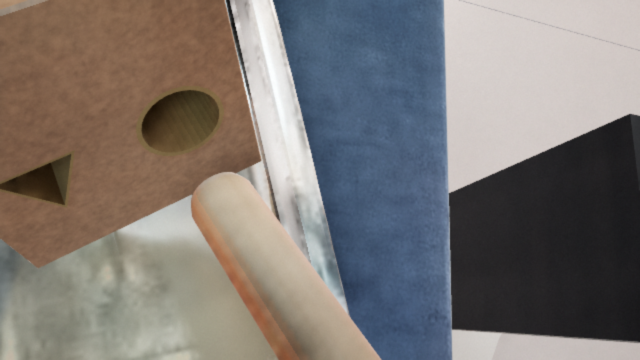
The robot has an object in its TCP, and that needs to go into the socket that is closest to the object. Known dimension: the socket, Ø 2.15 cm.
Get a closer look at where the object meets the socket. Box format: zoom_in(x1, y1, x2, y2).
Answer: zoom_in(90, 10, 440, 360)
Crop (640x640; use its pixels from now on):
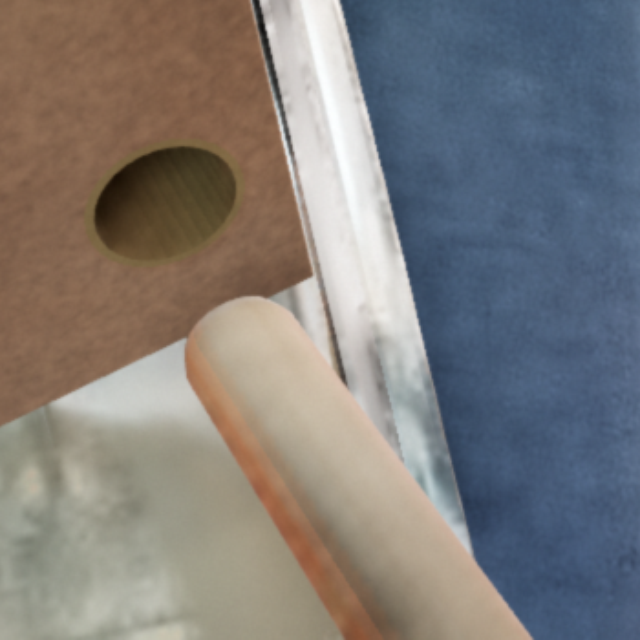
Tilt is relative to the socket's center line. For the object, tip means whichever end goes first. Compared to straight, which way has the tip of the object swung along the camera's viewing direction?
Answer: Away from the camera
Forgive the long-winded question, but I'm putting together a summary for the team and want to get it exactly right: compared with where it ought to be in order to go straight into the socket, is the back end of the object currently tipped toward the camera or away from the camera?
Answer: Toward
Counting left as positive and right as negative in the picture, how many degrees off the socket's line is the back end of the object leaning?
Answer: -3°
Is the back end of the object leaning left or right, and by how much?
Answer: Right, 3°
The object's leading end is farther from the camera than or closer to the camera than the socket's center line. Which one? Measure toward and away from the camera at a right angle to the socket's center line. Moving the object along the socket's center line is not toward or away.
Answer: closer
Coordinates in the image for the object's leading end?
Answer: [226, 325]
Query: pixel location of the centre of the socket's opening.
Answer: [168, 206]
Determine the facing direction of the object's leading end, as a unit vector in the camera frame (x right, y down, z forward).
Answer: [-0.56, -0.65, 0.52]
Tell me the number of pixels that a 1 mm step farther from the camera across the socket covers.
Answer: 4.9
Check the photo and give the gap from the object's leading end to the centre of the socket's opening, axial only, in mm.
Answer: 25.7 mm
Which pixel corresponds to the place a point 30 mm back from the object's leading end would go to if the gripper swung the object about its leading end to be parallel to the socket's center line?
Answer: [330, 510]
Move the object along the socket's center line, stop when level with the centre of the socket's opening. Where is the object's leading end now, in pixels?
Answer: [156, 201]
